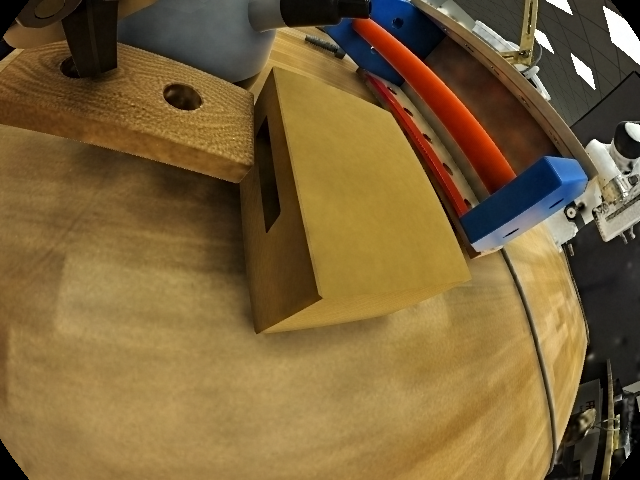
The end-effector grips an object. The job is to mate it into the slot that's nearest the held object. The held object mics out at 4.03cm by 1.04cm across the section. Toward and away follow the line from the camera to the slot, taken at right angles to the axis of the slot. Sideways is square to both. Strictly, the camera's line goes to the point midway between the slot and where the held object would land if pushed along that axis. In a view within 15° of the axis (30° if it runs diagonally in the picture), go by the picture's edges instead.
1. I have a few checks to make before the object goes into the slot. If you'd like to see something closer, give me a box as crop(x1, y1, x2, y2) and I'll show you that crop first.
crop(20, 10, 290, 280)
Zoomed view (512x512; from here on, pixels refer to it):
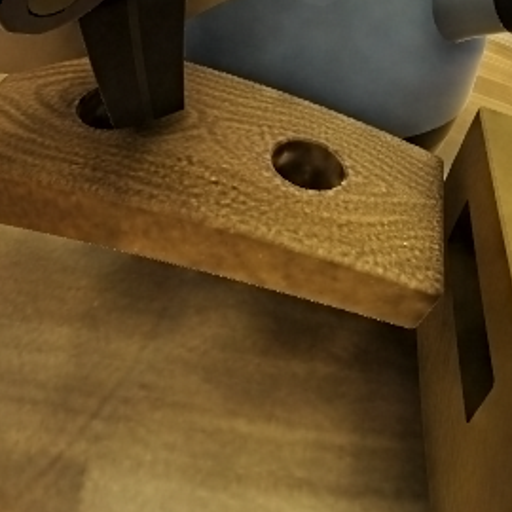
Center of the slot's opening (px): [465, 297]
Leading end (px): [431, 234]
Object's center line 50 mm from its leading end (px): [176, 148]
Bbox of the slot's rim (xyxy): [447, 197, 495, 425]
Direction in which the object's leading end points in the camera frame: [0.73, 0.16, 0.66]
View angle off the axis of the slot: 72 deg
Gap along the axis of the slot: 4.3 mm
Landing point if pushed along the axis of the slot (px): [452, 238]
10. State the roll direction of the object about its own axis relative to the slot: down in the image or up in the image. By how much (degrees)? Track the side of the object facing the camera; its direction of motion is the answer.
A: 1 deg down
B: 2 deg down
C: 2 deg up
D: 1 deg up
B
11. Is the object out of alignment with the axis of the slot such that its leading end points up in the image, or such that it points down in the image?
Down
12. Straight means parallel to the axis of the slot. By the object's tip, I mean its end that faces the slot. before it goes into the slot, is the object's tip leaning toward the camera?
no
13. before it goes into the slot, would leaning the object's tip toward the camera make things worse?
no
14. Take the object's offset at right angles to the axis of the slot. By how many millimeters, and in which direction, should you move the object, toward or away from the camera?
15.7 mm toward the camera
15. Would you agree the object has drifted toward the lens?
No
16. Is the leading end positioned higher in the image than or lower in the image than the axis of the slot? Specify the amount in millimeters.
Higher, 9.8 mm
